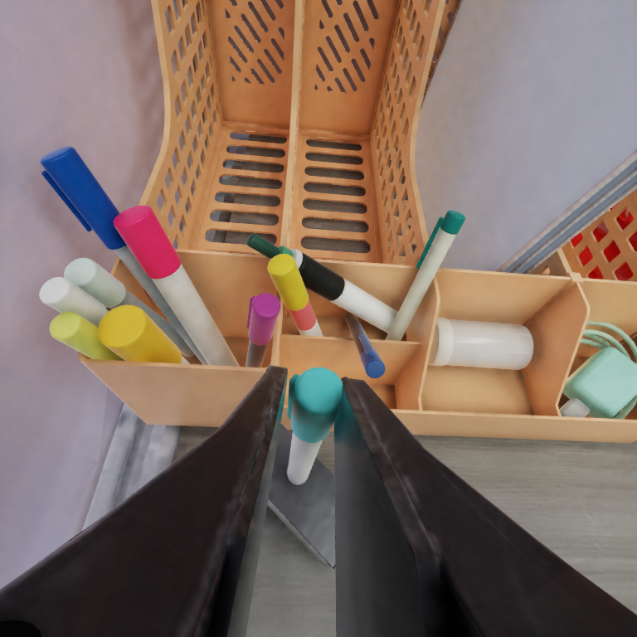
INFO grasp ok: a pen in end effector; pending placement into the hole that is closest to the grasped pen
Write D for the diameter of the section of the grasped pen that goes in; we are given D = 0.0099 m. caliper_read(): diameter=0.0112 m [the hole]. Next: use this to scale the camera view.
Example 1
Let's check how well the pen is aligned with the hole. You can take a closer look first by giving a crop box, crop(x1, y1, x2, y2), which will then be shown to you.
crop(250, 440, 350, 540)
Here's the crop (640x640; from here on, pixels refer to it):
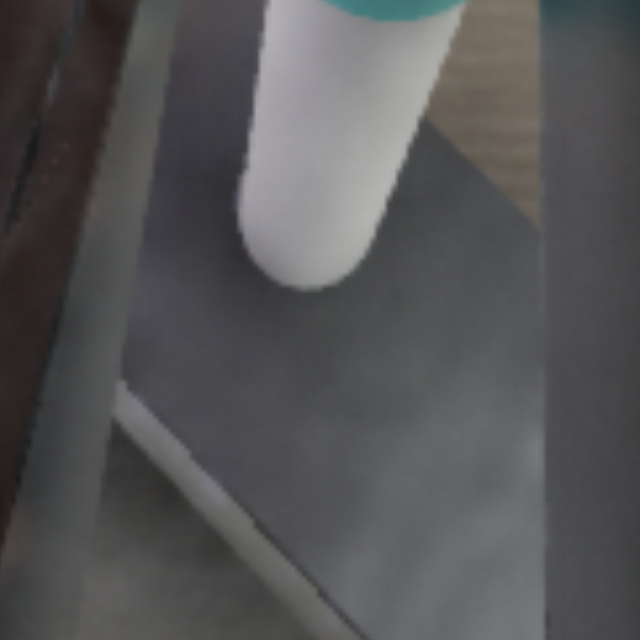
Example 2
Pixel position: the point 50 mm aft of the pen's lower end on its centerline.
[349, 55]
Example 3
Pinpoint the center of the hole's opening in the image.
[311, 198]
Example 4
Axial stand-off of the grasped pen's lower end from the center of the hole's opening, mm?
Unclear from nearly end-on: about 0 to 8 mm. A look from the side would help.
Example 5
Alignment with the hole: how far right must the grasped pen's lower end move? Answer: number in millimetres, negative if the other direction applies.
0
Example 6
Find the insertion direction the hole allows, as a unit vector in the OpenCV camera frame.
[-0.09, 0.53, 0.84]
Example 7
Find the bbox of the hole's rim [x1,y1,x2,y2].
[237, 120, 385, 279]
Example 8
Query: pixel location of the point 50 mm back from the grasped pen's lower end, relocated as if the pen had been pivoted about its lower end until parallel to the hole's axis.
[346, 65]
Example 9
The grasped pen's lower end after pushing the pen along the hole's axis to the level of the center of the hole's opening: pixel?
[306, 221]
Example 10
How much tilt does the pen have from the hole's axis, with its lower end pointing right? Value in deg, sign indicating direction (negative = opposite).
0
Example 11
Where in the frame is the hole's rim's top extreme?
[313, 119]
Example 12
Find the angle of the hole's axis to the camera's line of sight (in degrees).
10 degrees
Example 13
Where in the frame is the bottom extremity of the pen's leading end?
[305, 291]
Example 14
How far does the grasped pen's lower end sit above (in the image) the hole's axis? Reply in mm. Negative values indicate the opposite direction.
-2
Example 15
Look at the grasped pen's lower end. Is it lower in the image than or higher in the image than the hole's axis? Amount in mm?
lower, 2 mm
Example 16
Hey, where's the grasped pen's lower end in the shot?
[307, 218]
